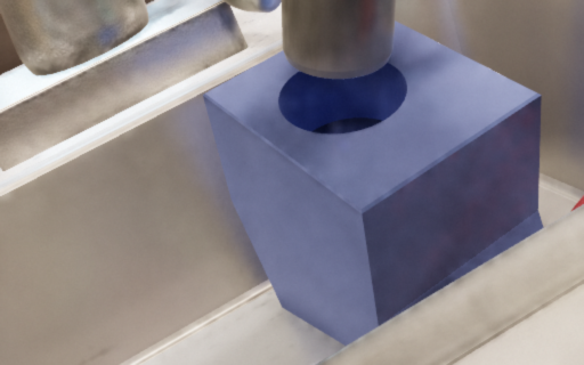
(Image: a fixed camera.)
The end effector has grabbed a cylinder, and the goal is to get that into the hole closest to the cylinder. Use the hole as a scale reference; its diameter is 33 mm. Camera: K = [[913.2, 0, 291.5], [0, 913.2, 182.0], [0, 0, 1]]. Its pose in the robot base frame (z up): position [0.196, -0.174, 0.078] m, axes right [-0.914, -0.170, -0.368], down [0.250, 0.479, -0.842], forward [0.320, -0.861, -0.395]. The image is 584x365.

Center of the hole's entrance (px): (342, 93)
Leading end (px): (337, 53)
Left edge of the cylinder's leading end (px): (283, 55)
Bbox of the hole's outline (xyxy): [278, 56, 407, 133]
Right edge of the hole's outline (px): (406, 82)
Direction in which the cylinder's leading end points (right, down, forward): [0.02, 0.81, 0.59]
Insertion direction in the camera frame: [0.16, 0.74, 0.65]
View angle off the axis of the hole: 54 degrees
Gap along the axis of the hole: 5 mm
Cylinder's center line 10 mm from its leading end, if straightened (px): (332, 20)
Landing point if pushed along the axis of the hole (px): (340, 69)
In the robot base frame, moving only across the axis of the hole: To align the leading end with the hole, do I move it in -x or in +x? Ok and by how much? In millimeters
1 mm -x
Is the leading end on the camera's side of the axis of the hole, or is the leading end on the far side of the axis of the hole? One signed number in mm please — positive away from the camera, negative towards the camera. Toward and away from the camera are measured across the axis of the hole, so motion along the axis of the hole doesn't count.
+11
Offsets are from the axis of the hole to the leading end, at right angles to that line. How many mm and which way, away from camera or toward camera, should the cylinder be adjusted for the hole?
11 mm toward the camera.
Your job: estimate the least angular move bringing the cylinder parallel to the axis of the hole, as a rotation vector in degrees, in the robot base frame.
[-6, 7, -3]
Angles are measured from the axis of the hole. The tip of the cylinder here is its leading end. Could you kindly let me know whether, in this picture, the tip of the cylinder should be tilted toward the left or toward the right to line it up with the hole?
The tip should be tilted toward the right.
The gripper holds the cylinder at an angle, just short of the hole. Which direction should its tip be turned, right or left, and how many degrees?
Right, 8 degrees
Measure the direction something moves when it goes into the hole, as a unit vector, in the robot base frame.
[0.25, -0.23, -0.94]
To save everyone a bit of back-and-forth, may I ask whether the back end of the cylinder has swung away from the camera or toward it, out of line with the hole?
Away
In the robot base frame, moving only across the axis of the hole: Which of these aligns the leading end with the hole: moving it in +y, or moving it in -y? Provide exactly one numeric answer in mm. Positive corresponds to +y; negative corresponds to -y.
+10
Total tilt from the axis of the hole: 10 degrees
